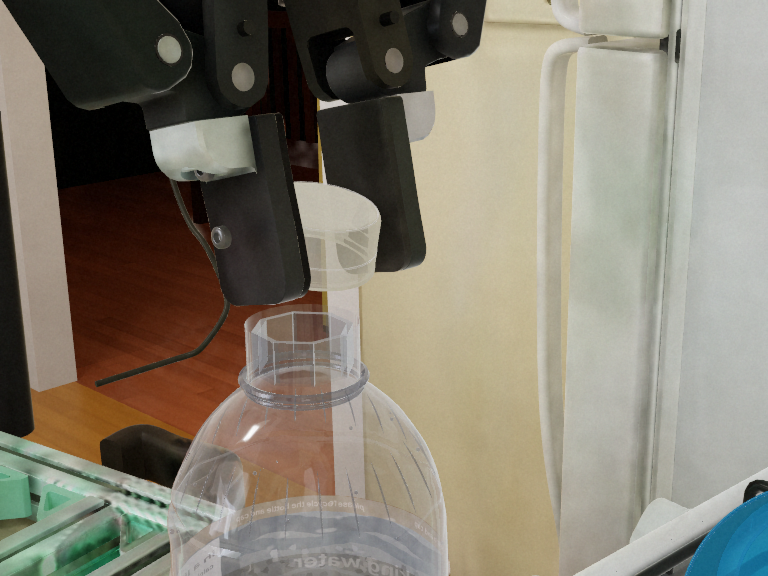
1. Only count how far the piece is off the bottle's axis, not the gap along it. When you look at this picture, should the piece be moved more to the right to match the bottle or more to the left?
left
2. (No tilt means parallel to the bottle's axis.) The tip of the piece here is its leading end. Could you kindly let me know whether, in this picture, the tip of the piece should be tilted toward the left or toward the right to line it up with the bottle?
The tip should be tilted toward the right.
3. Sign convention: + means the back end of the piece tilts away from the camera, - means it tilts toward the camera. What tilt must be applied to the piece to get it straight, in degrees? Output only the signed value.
+10
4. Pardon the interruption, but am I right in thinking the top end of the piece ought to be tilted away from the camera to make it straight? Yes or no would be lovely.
Yes
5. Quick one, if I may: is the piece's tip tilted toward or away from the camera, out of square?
Away
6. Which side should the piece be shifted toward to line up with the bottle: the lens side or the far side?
the lens side
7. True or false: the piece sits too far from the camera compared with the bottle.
True
